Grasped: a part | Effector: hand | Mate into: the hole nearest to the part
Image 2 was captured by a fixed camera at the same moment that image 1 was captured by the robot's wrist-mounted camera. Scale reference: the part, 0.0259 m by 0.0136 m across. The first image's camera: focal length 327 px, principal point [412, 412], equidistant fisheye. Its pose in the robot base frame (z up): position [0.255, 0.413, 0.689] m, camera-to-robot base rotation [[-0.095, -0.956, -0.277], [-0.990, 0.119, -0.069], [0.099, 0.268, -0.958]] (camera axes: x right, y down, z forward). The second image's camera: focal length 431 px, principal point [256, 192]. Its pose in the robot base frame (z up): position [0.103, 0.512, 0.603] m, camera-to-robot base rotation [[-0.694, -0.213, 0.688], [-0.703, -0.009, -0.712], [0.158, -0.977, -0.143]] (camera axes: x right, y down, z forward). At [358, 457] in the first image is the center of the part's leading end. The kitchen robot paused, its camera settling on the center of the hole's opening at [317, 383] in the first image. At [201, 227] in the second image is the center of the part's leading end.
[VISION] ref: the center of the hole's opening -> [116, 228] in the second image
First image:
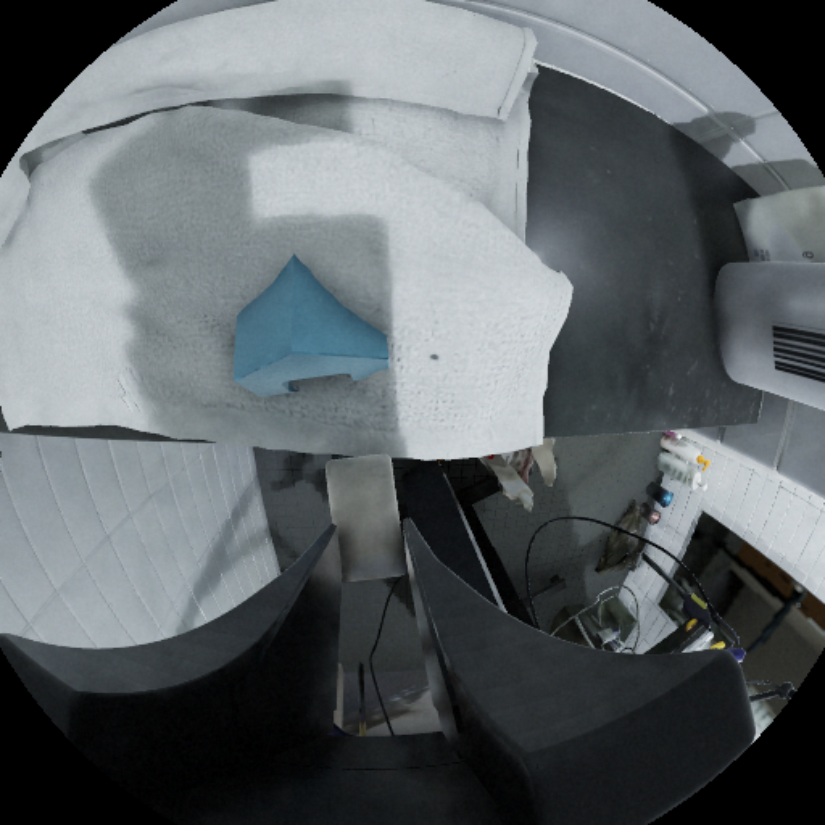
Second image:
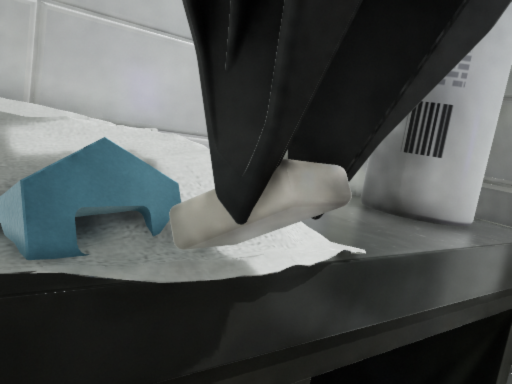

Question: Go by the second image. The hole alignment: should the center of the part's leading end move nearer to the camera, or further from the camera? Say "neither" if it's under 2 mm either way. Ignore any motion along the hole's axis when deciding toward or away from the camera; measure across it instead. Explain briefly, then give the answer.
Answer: The second image: leading end at [201, 227], hole at [116, 228]
The first image: leading end at [358, 457], hole at [317, 383]
Let g be the gap along the axis, d the offset away from the second image's camera, and s the offset downward in the second image
s ≈ 8.8 mm
In the second image it looks 23.5 mm out along the axis: 0.48 g + 0.87 d - 0.05 s = 23.5
In the first image it looks 30.0 mm out along the axis: 0.96 g - 0.13 d + 0.26 s = 30.0
Solving: g = 30.3 mm, d = 10.8 mm
=> nearer
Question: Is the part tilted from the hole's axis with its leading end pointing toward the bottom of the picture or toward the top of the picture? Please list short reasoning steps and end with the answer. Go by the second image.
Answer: Leading end at [201, 227]
30 mm back along its center line: [269, 200]
If it were straight, that would be at [269, 205]
The difference has a component of 4.7 px toward the top of the picture
At about 3.75 px/mm, that's 4.7 / 3.75 = 1.3 mm
Its rear end leans asin(1.3 / 30) = 2° that way, so its leading end points toward the bottom of the picture
=> down
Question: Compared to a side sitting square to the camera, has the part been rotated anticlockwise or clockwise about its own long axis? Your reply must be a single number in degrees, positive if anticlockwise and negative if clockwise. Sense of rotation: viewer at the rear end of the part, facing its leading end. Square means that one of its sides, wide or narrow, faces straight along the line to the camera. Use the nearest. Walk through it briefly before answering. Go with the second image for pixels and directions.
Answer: Across its leading end, its midline runs from [198, 207] to [204, 246]
Square to the camera, that would run from [194, 208] to [208, 246]
So it's rolled about 14° clockwise
=> -14
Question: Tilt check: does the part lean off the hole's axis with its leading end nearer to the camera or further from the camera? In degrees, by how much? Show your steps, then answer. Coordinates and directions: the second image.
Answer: If it were straight, the part would be seen about 39° from end-on
It's seen about 40° from end-on
Its rear end leans 40 - 39 = 1° further from the camera, so its leading end points nearer to the camera
=> 1 degree nearer
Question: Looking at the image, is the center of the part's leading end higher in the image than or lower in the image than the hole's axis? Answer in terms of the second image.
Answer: lower
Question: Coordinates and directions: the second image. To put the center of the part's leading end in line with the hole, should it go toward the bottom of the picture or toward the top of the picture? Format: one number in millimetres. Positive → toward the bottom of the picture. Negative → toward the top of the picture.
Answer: -8.8
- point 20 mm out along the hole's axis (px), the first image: [321, 433]
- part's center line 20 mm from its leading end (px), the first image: [364, 508]
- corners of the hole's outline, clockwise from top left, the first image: [278, 382], [349, 372], [355, 383], [291, 392]
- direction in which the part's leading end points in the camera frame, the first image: [-0.15, -0.96, 0.22]
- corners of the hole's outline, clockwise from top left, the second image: [73, 207], [149, 205], [154, 247], [78, 255]
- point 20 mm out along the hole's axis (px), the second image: [146, 216]
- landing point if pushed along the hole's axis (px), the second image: [150, 243]
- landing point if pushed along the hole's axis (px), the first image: [350, 383]
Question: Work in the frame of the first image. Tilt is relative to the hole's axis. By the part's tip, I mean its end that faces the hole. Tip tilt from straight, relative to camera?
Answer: 3° away from the camera.
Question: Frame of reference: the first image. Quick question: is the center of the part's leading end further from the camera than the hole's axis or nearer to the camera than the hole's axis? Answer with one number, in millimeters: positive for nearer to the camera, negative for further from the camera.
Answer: -3.9
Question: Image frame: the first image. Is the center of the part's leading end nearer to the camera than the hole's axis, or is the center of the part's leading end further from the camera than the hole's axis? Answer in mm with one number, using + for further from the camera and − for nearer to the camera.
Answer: 3.9
